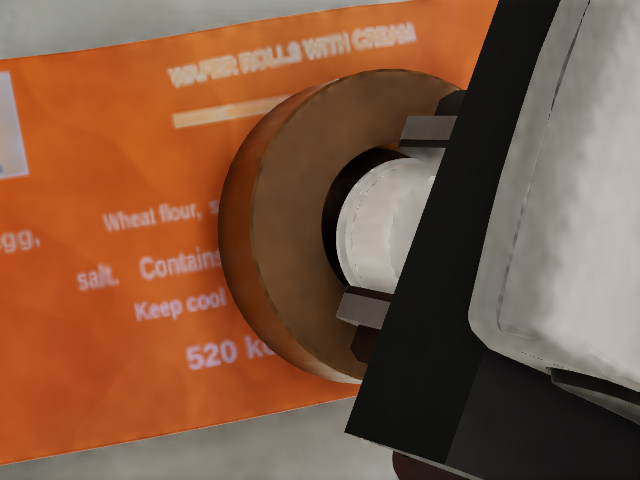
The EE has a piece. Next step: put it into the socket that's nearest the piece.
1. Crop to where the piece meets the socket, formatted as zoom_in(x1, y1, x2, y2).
zoom_in(230, 20, 560, 350)
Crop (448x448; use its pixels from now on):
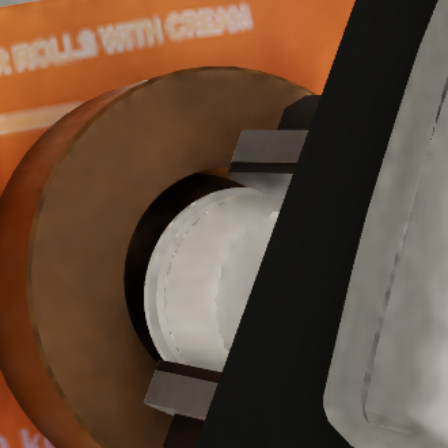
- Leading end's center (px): [239, 291]
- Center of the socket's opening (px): [229, 280]
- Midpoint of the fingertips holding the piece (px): [265, 292]
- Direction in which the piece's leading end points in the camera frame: [-0.42, -0.06, 0.91]
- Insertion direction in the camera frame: [-0.37, 0.05, 0.93]
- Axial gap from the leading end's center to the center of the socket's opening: 2.2 mm
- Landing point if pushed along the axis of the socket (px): [233, 292]
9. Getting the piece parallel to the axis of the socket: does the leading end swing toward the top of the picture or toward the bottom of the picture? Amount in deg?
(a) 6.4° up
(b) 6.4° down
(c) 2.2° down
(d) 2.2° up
b
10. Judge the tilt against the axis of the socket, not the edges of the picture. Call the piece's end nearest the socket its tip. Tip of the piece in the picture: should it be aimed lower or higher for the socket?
lower
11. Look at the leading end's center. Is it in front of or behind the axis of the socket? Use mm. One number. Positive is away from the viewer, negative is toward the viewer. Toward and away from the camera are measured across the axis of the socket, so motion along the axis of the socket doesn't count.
0.3
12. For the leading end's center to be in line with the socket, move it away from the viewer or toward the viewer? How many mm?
Toward, 0.3 mm
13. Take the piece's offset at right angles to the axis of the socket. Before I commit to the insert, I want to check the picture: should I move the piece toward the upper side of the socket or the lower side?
Move it toward the upper side in the picture.
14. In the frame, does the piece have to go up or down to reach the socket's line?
It has to go up in the frame.
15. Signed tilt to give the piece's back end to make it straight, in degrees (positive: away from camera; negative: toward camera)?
-2.2°
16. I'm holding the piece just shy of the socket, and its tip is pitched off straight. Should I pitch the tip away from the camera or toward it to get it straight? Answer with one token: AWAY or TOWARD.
AWAY
